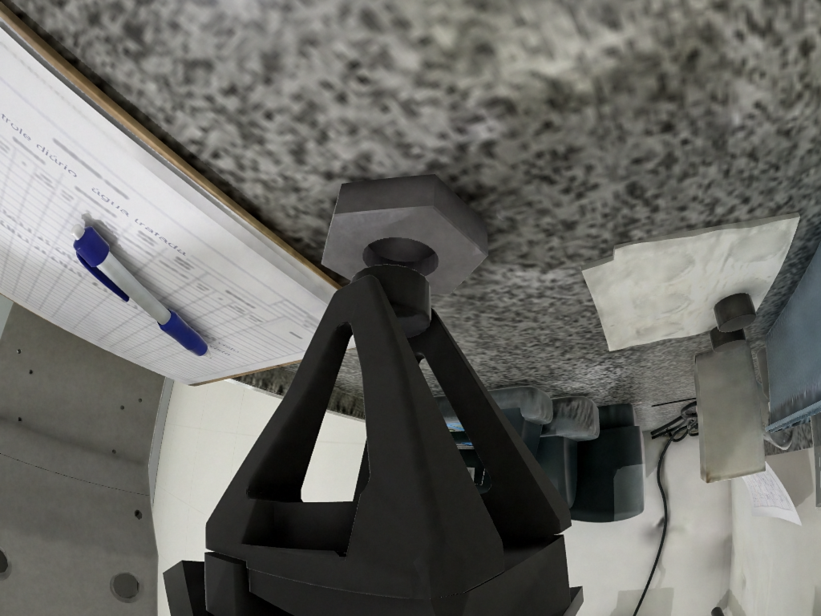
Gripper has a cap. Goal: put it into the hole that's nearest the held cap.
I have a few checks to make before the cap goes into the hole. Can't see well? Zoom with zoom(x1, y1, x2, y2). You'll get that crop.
zoom(310, 150, 460, 300)
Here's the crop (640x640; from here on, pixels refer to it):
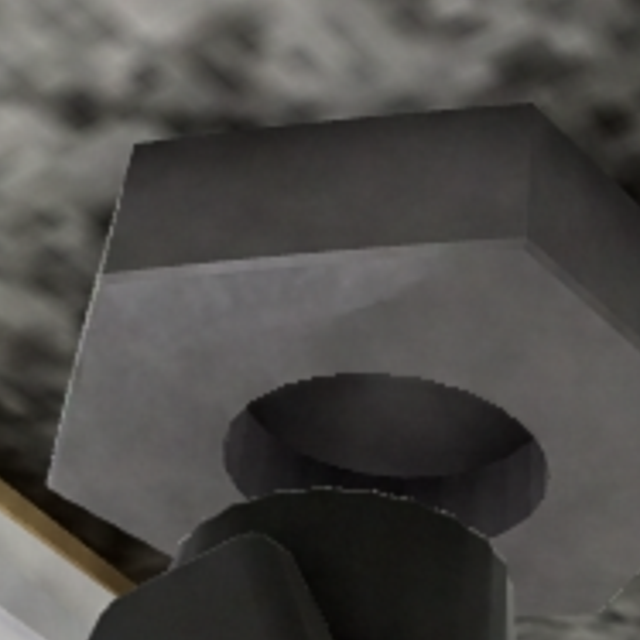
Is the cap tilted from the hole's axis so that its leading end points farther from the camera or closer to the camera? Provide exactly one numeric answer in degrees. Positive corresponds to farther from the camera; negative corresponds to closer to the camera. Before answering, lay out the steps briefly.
If it were straight, the cap would be seen about 61° from end-on
It's seen about 58° from end-on
Its tail end leans 61 - 58 = 3° closer to the camera, so its leading end points farther from the camera
Answer: 3
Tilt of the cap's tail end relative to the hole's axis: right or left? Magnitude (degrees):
3° right
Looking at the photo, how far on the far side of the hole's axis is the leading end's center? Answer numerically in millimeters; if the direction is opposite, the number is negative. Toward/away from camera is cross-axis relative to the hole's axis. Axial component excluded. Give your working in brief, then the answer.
Leading end at (341, 580), hole at (385, 470)
Gap along the axis ≈ 15.2 mm
Pushed straight in, it lands at (359, 410)
Its miss has a component of 56.5 px closer to the camera
Scale that way ≈ 6.99 px/mm
Offset = 56.5 / 6.99 = 8.1 mm
Answer: -8.1
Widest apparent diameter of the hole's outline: 329 px
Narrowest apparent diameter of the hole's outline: 176 px
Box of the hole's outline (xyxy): [222, 372, 550, 552]
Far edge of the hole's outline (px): (375, 552)
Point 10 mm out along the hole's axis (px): (375, 575)
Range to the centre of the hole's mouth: 13.1 cm
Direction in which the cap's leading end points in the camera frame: [0.02, -0.87, 0.48]
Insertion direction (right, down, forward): [0.07, -0.90, 0.44]
